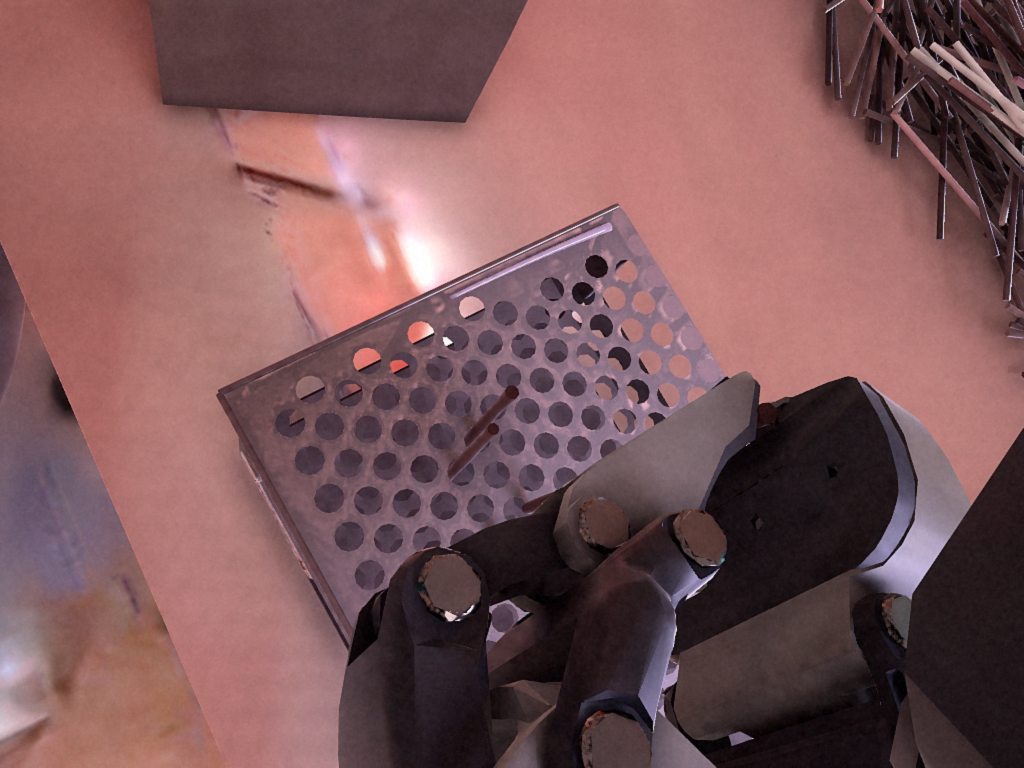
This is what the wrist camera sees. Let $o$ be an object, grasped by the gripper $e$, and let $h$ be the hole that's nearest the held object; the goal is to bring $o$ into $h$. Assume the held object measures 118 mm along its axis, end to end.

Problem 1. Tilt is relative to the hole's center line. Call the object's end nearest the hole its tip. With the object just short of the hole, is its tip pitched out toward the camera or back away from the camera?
Out toward the camera
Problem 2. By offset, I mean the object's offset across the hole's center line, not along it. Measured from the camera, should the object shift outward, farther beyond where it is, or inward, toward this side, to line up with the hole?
Inward
